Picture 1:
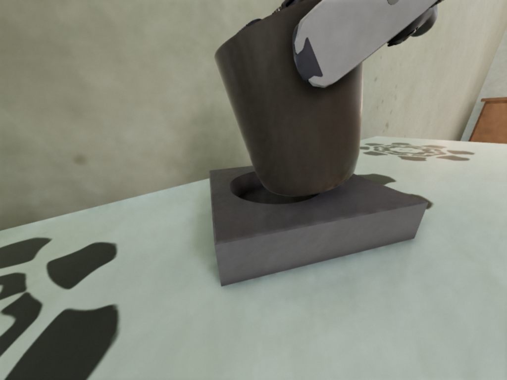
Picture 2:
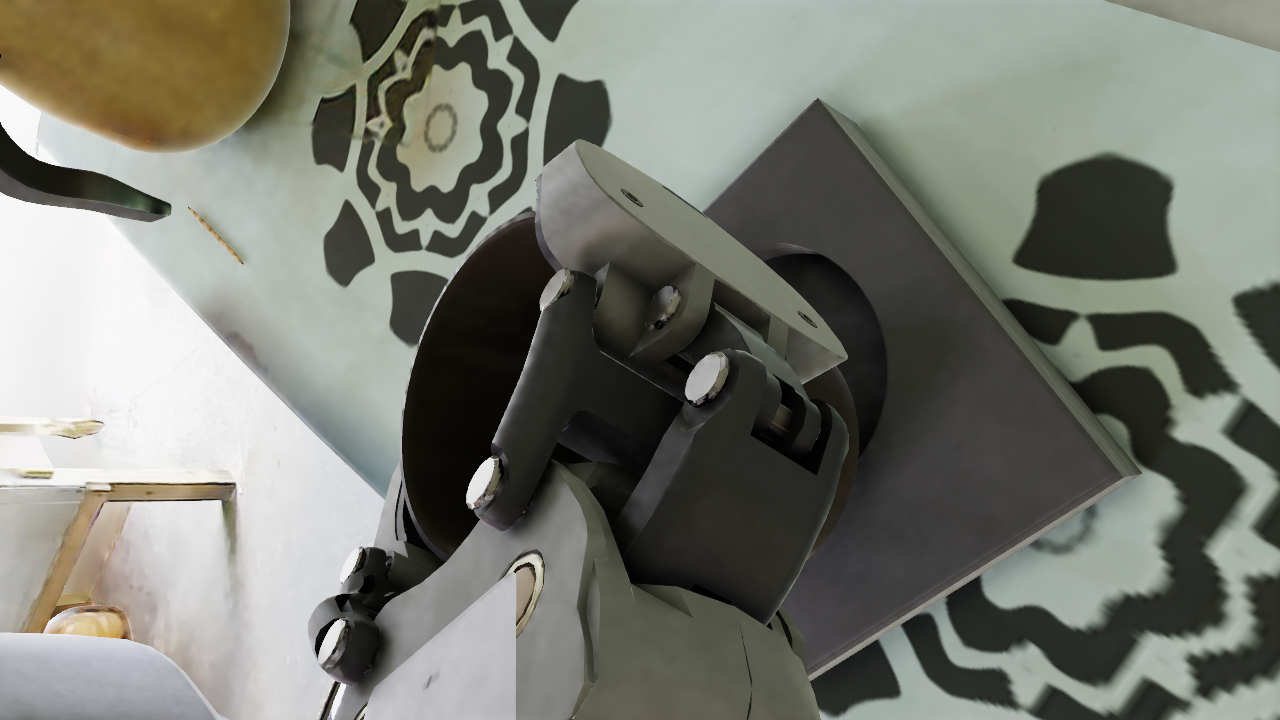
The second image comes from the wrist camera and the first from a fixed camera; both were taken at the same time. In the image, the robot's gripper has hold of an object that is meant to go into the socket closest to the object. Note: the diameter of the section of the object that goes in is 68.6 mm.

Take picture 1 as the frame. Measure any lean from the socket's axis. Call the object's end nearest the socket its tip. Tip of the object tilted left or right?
Right
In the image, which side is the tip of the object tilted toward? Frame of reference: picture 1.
Right
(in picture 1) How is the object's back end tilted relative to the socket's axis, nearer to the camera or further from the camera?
Nearer
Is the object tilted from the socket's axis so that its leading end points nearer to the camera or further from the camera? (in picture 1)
Further
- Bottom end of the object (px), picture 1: [304, 172]
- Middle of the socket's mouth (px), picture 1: [274, 182]
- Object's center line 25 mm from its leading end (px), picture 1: [299, 138]
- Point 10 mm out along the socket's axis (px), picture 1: [274, 170]
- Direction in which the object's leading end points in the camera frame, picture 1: [0.29, 0.83, 0.47]
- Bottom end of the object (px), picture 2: [755, 455]
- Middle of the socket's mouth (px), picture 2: [760, 373]
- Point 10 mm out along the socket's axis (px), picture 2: [741, 371]
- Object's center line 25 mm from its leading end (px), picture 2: [687, 436]
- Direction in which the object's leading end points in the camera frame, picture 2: [0.72, 0.25, 0.65]
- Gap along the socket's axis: 9.2 mm
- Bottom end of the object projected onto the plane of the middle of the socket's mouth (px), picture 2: [772, 454]
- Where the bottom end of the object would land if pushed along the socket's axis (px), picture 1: [303, 183]
